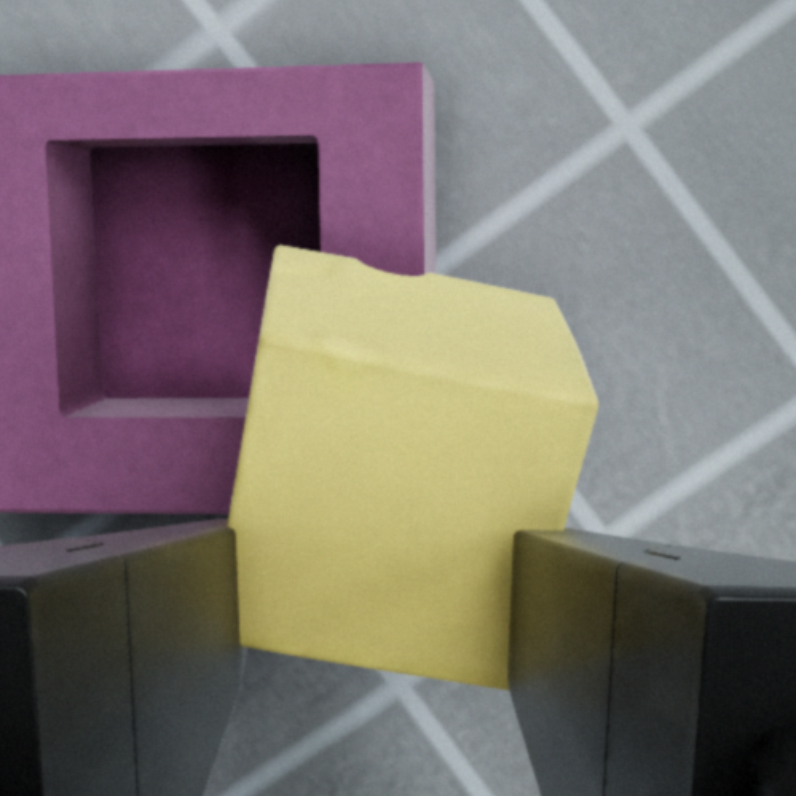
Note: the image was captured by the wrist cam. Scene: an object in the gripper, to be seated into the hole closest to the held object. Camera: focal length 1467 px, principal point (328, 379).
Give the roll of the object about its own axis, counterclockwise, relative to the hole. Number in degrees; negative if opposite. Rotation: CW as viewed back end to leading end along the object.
-13
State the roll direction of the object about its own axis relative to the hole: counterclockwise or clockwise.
Clockwise
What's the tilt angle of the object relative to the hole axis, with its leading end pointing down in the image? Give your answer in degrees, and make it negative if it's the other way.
-16
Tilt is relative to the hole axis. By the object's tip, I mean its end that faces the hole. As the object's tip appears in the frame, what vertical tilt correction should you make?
Tip tilted down
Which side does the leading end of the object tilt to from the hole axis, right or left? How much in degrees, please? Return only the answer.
7° left
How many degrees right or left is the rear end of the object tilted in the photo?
7° right.
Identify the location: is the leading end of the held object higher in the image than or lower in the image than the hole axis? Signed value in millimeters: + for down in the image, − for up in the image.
14
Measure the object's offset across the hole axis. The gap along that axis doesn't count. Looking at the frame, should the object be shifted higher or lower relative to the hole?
Higher
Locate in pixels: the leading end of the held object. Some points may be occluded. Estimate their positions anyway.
(387, 399)
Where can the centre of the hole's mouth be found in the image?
(184, 278)
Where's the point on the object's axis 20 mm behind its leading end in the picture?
(392, 469)
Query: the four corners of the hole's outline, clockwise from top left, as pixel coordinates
(45, 140), (318, 133), (323, 417), (56, 417)
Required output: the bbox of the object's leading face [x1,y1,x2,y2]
[227, 241, 557, 545]
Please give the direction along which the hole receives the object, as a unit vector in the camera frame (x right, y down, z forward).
[0.12, -0.11, 0.99]
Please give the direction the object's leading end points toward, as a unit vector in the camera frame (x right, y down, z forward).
[0.01, -0.37, 0.93]
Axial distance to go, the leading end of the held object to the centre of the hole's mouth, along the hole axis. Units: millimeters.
Unclear from nearly end-on: roughly 6 to 27 mm. A look from the side would settle it.
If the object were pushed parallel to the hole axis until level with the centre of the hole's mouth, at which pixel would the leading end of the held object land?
(393, 390)
